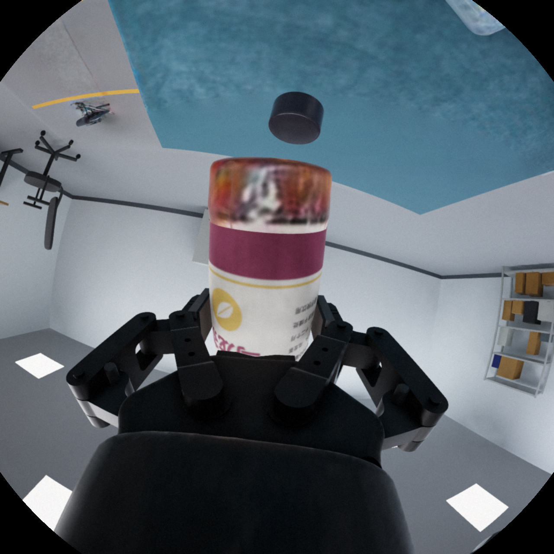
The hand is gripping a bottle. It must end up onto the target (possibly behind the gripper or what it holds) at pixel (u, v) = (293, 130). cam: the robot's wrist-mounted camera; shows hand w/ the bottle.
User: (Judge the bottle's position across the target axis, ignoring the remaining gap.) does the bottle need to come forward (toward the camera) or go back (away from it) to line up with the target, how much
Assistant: back, 2 mm

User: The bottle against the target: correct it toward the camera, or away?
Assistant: away

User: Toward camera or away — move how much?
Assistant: 2 mm away from the camera.

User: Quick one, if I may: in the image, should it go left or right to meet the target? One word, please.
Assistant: right

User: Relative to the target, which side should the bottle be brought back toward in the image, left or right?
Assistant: Right

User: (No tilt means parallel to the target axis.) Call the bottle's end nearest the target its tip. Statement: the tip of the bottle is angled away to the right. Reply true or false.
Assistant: false

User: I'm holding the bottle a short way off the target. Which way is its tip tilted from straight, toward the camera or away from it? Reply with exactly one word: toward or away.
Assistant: toward

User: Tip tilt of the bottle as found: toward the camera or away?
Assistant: As found, the tip is tilted 26° toward the camera.

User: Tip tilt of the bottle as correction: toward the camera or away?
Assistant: As correction, the tip should be tilted 26° away from the camera.
